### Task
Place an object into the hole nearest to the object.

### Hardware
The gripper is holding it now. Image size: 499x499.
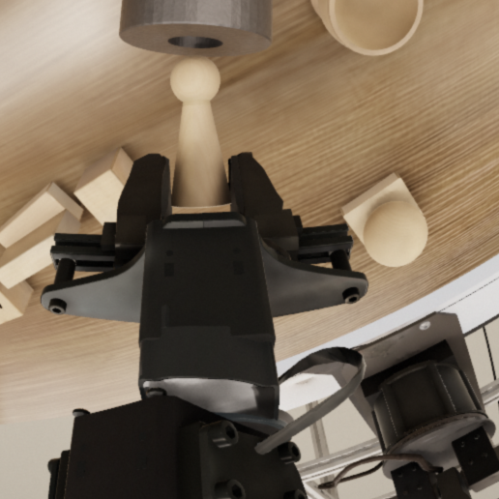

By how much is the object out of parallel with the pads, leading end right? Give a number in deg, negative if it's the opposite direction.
-1
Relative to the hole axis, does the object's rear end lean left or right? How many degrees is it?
right, 5 degrees
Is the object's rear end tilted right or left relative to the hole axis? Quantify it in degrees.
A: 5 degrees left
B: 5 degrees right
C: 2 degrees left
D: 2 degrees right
B
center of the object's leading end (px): (194, 55)
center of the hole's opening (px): (195, 42)
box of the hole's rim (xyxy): [167, 36, 223, 48]
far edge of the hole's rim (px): (195, 48)
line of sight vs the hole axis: 78 degrees
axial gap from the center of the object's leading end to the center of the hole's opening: 5.6 mm
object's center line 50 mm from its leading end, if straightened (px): (188, 178)
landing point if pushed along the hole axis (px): (194, 42)
